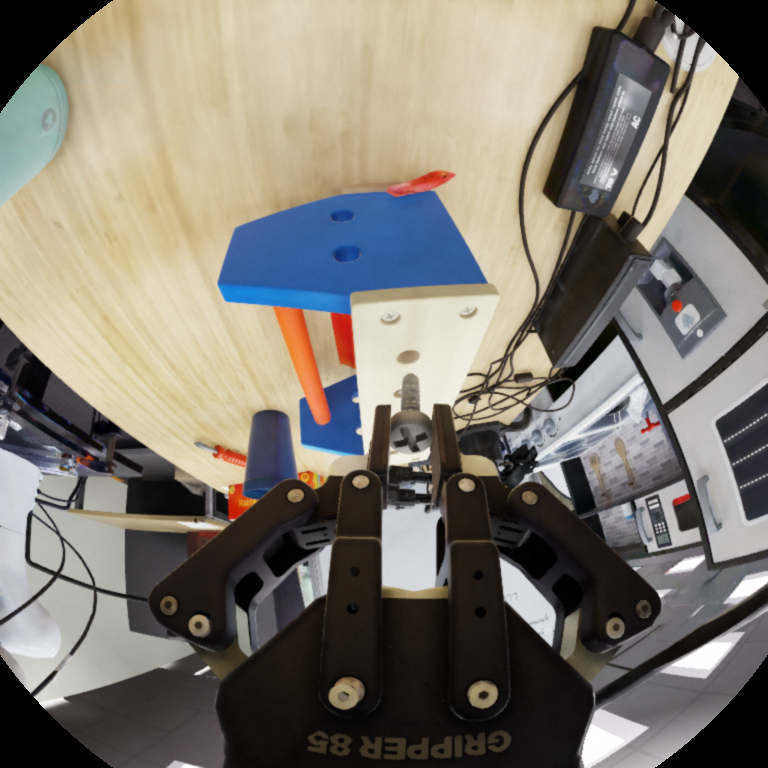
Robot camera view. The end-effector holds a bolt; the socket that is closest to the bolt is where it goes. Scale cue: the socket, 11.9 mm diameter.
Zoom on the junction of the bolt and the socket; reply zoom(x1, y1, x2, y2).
zoom(350, 340, 460, 450)
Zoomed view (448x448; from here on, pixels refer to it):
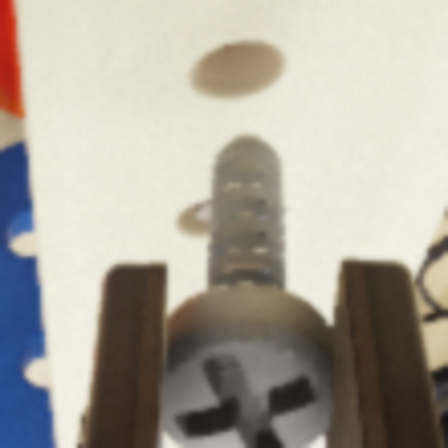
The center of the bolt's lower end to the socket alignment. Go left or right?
right
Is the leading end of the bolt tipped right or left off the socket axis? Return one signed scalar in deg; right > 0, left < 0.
7
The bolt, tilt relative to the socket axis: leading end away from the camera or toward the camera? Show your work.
If it were straight, the bolt would be seen about 60° from end-on
It's seen about 31° from end-on
Its back end leans 60 - 31 = 29° toward the camera, so its leading end points away from the camera
Answer: away
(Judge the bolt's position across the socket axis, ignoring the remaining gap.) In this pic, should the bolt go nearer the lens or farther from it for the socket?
Nearer
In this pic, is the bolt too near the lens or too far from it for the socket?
Too far
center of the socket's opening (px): x=238, y=71
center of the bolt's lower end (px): x=247, y=151
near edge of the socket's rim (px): x=232, y=46
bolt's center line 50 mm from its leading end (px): x=244, y=408
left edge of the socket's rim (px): x=193, y=82
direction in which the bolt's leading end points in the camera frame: [0.07, -0.53, 0.84]
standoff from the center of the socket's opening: 9.0 mm
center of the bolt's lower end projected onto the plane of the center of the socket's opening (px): x=234, y=94
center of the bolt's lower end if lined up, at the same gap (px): x=251, y=129
